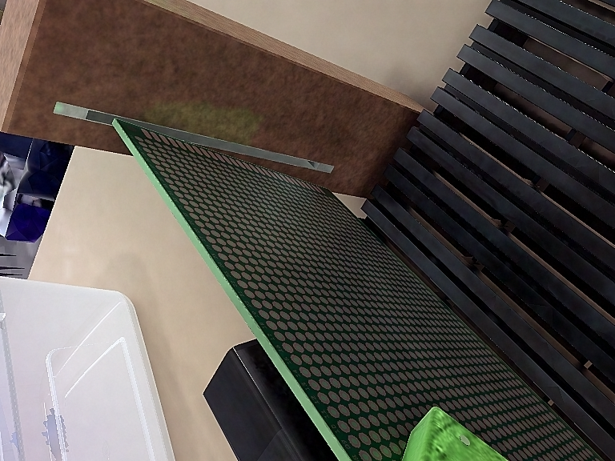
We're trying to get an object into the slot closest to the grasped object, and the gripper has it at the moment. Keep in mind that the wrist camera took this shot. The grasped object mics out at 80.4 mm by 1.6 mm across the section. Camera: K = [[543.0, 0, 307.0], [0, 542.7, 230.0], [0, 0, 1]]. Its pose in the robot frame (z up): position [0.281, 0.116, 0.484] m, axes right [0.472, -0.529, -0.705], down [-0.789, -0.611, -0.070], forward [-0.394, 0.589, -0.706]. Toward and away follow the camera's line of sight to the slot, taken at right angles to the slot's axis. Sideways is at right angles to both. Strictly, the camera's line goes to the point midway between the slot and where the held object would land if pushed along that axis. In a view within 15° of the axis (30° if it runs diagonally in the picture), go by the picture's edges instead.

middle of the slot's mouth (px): [223, 145]
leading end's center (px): [240, 162]
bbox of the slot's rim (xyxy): [85, 109, 319, 169]
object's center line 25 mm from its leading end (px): [284, 212]
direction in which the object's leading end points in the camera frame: [-0.54, -0.60, 0.59]
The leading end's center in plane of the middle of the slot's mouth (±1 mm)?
no
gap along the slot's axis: 9 mm
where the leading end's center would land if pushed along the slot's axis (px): [227, 146]
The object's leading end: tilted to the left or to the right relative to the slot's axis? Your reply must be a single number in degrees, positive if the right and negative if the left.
-1
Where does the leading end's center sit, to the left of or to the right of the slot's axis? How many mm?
1 mm right
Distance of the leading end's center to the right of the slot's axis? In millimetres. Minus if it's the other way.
1
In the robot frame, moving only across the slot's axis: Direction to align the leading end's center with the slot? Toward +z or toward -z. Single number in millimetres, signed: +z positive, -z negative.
2
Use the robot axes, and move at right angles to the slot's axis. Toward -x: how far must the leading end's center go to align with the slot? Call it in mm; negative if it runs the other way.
0
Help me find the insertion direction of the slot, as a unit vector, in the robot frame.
[0.00, 1.00, 0.00]
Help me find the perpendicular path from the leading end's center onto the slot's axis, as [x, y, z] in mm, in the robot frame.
[0.3, 0.0, 1.6]
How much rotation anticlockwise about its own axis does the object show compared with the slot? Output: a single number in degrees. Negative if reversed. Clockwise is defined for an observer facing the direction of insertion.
-6
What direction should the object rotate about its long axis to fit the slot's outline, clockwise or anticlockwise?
anticlockwise
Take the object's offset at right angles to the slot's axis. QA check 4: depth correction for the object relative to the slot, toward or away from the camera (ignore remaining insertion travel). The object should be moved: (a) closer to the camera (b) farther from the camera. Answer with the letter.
a
